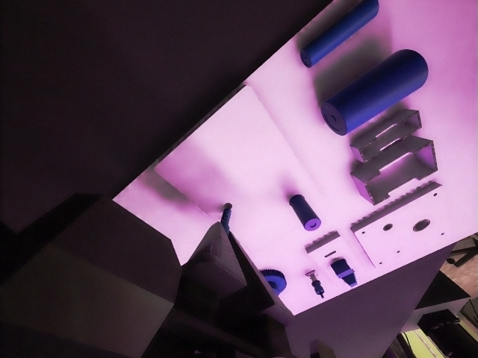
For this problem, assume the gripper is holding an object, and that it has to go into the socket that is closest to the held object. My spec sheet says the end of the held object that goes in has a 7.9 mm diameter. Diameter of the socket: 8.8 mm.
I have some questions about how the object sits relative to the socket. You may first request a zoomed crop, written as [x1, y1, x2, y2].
[180, 150, 280, 250]
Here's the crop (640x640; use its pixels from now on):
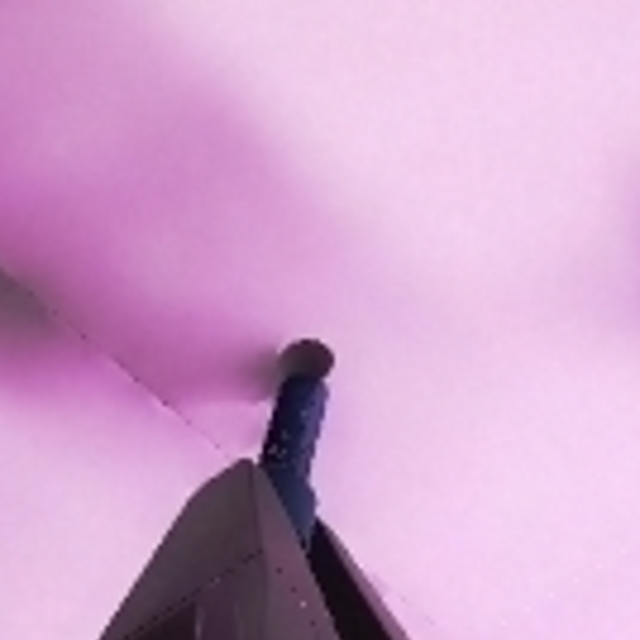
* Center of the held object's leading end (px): [304, 389]
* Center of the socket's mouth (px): [306, 362]
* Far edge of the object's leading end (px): [306, 406]
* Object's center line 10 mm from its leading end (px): [291, 439]
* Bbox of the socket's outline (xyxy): [278, 340, 333, 384]
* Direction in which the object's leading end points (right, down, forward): [0.15, -0.62, 0.77]
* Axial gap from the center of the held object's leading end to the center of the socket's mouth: 2.5 mm
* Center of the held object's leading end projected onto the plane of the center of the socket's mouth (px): [303, 379]
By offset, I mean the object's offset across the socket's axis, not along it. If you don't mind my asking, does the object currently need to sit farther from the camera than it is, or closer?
closer
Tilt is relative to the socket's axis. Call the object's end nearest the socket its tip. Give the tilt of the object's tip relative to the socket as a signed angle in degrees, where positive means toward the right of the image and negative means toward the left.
+14°
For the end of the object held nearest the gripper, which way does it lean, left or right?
left
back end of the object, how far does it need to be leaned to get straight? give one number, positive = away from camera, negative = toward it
-10°
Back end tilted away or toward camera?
away
